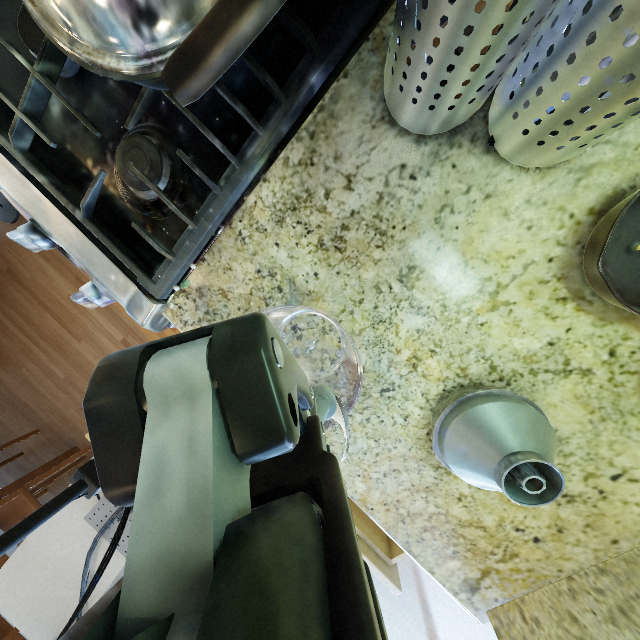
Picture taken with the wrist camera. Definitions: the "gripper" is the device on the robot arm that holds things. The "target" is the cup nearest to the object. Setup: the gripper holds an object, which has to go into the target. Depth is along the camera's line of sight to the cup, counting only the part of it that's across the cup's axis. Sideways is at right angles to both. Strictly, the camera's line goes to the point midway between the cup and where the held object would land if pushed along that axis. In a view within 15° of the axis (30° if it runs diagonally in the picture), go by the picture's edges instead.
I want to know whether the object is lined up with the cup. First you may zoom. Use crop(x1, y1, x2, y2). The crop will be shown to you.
crop(140, 140, 510, 510)
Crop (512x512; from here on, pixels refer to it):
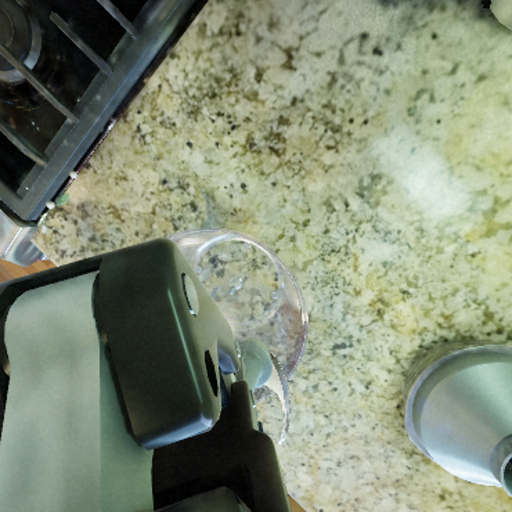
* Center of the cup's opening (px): x=210, y=323
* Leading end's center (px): x=252, y=357
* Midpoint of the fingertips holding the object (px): x=229, y=400
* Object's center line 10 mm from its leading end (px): x=248, y=365
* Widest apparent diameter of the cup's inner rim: 185 px
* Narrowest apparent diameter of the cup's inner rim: 168 px
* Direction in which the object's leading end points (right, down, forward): [0.20, -0.03, 0.98]
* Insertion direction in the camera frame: [0.13, -0.16, 0.98]
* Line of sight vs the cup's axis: 29°
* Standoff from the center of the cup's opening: 17.0 mm
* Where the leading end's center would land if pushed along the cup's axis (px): x=255, y=344
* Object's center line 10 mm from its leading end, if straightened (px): x=250, y=367

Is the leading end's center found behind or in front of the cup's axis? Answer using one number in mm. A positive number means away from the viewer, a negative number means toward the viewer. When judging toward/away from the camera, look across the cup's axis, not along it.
1.3

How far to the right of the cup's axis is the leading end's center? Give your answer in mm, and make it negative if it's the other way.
34.3

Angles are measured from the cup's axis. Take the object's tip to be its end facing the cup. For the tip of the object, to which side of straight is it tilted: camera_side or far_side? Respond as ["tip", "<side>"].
["tip", "far_side"]

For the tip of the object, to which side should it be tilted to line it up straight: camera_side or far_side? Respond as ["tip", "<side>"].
["tip", "camera_side"]

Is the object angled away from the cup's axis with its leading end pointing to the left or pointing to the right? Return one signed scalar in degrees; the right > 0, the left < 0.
6

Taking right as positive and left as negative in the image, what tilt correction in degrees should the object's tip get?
-6°
